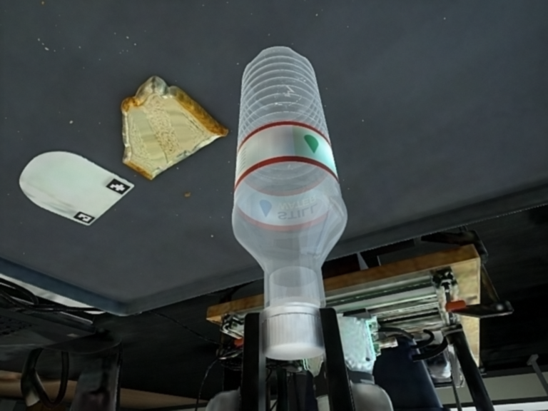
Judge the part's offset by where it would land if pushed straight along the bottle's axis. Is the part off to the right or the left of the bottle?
It's off to the left.

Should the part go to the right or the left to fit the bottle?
It should go to the right.
